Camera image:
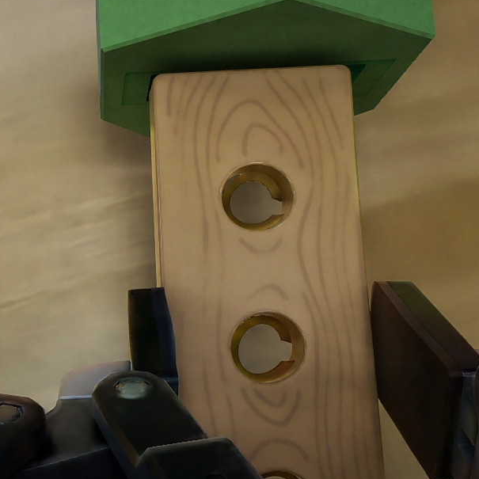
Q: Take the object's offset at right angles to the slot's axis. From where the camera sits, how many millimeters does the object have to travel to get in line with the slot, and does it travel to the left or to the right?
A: 1.1 mm, to the right

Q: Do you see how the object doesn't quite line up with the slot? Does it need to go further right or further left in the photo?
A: It needs to go further right.

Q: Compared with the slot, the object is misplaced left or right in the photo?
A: Left

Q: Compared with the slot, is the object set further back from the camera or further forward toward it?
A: Further forward
